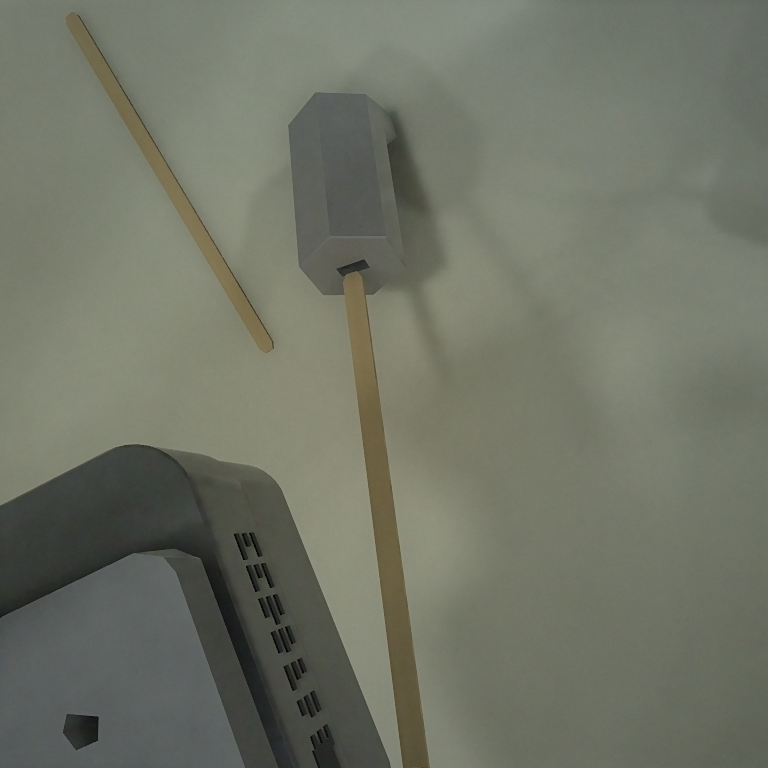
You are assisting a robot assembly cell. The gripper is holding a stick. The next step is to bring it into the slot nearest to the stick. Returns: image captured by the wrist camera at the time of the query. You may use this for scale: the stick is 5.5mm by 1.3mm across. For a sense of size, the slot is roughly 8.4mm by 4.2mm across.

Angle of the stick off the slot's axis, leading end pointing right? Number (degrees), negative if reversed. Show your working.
Leading end at (352, 273)
50 mm back along its center line: (374, 445)
If it were straight, that would be at (371, 439)
The difference has a component of 2.5 px right
At about 4.09 px/mm, that's 2.5 / 4.09 = 0.6 mm
Its tail end leans asin(0.6 / 50) = 1° that way, so its leading end points left
Final answer: -1

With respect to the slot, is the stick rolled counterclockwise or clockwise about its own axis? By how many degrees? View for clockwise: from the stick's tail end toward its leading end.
2 degrees clockwise

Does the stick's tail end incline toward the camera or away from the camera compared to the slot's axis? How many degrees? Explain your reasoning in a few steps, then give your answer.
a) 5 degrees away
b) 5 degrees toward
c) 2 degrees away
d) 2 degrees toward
Leading end at (352, 273)
50 mm back along its center line: (374, 445)
If it were straight, that would be at (371, 439)
The difference has a component of 6.8 px away from the camera
At about 1.7 px/mm, that's 6.8 / 1.7 = 4.0 mm
Its tail end leans asin(4.0 / 50) = 5° that way, so its leading end points toward the camera
Final answer: a

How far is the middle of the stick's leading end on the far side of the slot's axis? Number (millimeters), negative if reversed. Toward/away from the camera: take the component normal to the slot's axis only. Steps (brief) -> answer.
Leading end at (352, 273), slot at (353, 268)
Gap along the axis ≈ 1.6 mm
Pushed straight in, it lands at (351, 269)
Its miss has a component of 1.0 px away from the camera
Scale that way ≈ 2.23 px/mm
Offset = 1.0 / 2.23 = 0.4 mm
Final answer: 0.4

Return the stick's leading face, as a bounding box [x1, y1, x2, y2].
[343, 270, 361, 277]
